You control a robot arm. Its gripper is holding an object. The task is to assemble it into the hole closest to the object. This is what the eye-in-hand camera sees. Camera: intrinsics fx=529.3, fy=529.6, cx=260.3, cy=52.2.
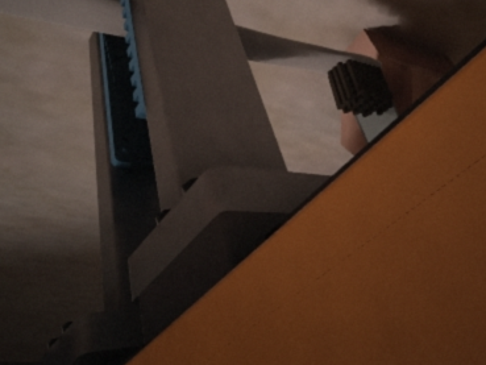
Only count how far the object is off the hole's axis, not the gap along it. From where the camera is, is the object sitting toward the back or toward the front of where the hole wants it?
front
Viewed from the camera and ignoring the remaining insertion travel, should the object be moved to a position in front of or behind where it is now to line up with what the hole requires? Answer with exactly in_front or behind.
behind
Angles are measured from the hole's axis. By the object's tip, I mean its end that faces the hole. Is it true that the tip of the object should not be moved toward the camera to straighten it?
No
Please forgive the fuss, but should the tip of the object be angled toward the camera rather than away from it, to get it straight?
Yes
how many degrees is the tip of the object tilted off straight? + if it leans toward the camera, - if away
-6°
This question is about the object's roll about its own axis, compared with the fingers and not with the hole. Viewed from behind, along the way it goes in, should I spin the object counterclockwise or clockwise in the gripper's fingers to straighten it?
counterclockwise
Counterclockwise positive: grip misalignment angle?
-7°
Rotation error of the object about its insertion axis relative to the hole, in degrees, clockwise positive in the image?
+7
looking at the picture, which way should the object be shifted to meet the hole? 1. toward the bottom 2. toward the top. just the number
1
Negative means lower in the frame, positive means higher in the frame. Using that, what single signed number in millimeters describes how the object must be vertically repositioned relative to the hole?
-7.2 mm
